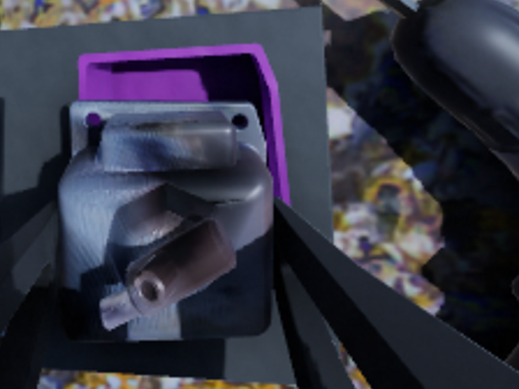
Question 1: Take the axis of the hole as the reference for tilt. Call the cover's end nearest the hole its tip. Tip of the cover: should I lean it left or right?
Right.
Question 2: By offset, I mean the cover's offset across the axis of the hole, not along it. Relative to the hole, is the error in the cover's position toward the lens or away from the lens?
Away from the lens
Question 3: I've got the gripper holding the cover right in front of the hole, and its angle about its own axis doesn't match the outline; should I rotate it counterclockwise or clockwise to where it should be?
Rotate it 5° counterclockwise.
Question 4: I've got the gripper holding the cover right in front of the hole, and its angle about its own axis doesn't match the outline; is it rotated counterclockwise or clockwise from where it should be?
It's rotated 5° clockwise from where it should be.
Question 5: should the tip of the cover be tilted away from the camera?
no
